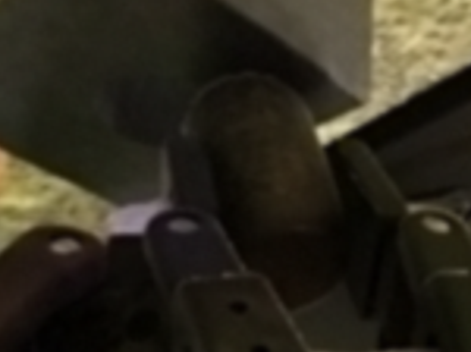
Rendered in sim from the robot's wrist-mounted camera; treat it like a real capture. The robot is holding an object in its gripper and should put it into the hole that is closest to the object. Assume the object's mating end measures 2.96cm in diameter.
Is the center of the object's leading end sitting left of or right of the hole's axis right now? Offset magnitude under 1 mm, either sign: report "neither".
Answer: right
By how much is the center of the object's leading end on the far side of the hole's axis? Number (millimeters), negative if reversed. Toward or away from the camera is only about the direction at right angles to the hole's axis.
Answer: -10.1
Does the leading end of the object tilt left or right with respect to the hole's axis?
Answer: left
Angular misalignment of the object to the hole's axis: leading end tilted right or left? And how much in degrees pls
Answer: left, 11.9°
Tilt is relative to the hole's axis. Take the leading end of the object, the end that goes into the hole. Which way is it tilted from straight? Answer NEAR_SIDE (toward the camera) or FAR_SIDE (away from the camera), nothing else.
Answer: FAR_SIDE
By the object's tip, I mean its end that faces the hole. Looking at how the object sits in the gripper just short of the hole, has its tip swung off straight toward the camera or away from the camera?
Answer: Its tip has swung 19.9° away from the camera.
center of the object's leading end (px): (243, 118)
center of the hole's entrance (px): (158, 113)
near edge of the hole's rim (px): (162, 74)
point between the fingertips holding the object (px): (260, 179)
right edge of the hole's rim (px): (225, 124)
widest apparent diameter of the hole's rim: 135 px
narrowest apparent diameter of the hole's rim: 71 px
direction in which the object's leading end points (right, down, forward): [-0.06, -0.72, 0.69]
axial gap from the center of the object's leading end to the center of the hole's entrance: 4.2 mm
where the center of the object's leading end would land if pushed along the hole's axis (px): (245, 103)
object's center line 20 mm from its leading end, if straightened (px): (233, 194)
